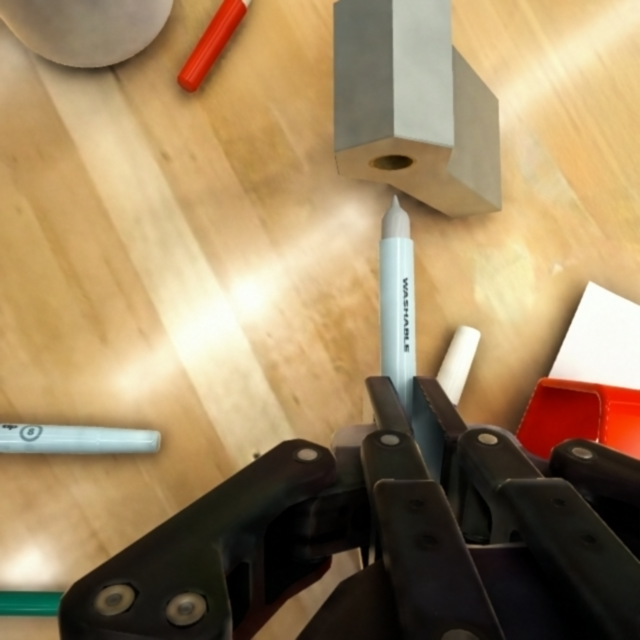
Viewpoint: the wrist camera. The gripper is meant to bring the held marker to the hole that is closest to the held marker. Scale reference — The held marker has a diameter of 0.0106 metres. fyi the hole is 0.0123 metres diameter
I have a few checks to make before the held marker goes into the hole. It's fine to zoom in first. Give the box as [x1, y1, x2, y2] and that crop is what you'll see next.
[320, 120, 530, 330]
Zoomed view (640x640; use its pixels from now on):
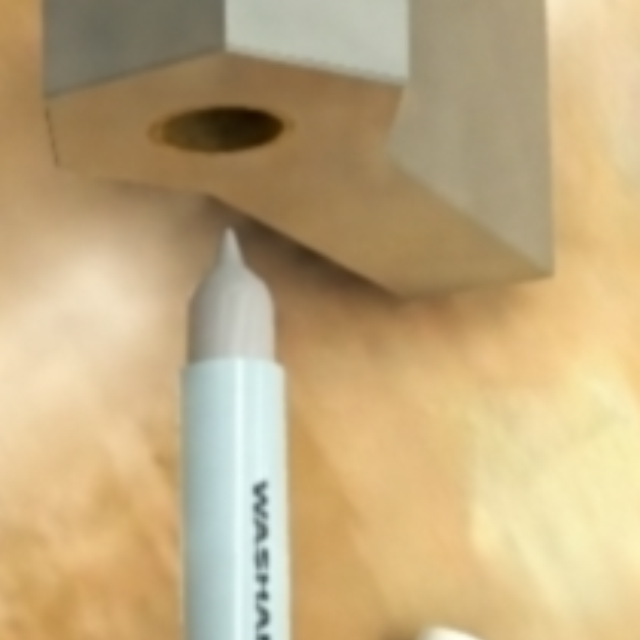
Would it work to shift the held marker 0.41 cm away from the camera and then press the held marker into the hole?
Not yet. That move goes the wrong way. Swing the held marker's back end 2 degrees away from the camera, pivoting on its leading end. Move the held marker 0.41 cm toward the camera. Then push it straight in.
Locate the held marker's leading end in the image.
(227, 229)
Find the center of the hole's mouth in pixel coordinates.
(221, 130)
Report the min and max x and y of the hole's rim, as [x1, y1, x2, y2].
[158, 107, 283, 152]
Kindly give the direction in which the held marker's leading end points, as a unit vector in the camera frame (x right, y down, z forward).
[0.00, -0.99, 0.13]
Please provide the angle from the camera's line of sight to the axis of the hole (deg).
69
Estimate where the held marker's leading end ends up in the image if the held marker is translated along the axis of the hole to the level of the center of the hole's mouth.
(226, 145)
